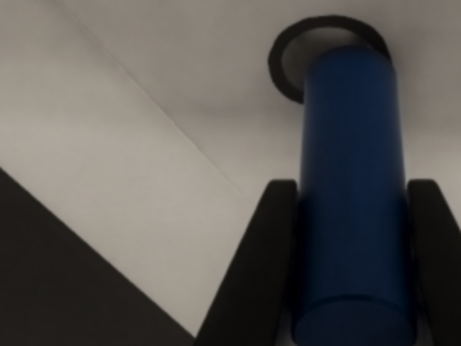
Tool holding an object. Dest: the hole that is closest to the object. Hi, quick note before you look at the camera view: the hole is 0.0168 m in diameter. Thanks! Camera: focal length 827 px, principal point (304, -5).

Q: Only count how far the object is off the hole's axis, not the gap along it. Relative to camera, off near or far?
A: Far

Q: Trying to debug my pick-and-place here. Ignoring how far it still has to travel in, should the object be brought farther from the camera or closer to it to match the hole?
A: Closer

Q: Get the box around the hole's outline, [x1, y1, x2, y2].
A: [281, 27, 377, 101]

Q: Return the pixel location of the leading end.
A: (351, 79)

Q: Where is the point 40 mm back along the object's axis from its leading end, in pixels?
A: (353, 270)

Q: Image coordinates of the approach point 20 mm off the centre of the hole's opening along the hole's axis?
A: (326, 147)

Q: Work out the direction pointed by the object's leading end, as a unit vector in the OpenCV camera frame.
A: [0.04, -0.56, 0.82]

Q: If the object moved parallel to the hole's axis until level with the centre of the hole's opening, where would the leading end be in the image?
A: (351, 72)

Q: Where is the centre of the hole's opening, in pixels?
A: (329, 65)

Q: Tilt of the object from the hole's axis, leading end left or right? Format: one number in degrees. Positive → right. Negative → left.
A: -0.4

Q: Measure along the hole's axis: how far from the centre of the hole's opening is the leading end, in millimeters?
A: 2 mm

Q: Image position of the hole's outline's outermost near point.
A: (329, 26)

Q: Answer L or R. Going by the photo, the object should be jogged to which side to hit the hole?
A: L

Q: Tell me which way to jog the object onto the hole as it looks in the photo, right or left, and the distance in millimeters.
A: Left, 4 millimeters

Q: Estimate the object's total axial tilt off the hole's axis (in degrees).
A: 1.0°
